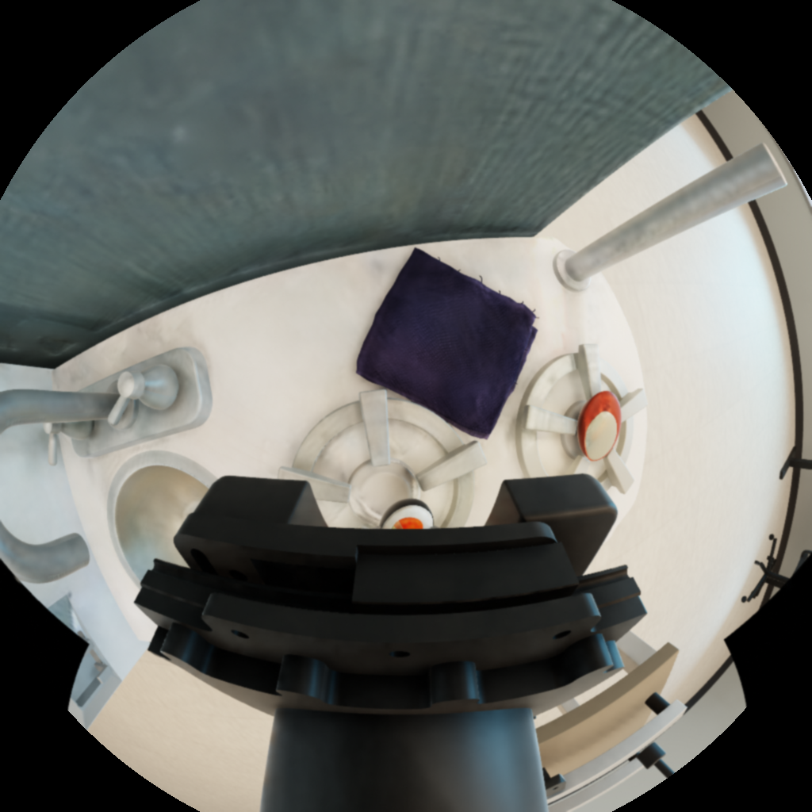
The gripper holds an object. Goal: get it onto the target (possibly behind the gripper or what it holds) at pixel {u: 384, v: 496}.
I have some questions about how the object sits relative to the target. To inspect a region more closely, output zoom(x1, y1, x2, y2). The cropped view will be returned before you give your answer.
zoom(340, 440, 460, 560)
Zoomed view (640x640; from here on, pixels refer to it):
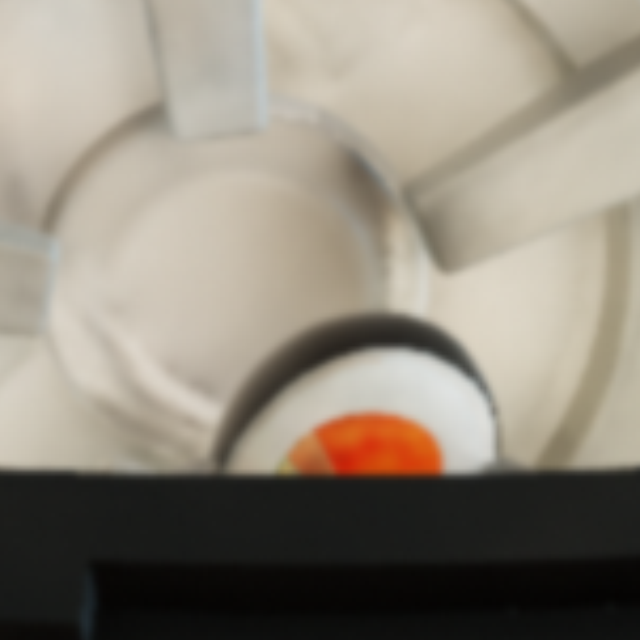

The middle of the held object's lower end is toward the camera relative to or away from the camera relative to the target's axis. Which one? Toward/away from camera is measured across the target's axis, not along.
away

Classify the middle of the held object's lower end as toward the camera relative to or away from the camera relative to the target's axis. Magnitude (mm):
away, 11.3 mm

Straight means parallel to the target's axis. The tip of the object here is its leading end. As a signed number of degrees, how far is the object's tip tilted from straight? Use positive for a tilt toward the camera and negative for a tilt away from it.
-10°

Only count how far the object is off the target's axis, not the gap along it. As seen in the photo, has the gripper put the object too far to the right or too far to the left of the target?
It has put it too far to the right.

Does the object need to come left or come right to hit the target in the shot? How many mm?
Left, 6.1 mm
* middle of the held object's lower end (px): [344, 453]
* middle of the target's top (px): [238, 303]
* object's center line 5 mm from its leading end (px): [349, 463]
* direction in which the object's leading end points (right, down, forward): [-0.09, 0.16, 0.98]
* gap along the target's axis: 29.1 mm
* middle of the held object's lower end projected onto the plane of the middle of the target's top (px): [311, 367]
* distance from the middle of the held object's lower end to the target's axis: 12.8 mm
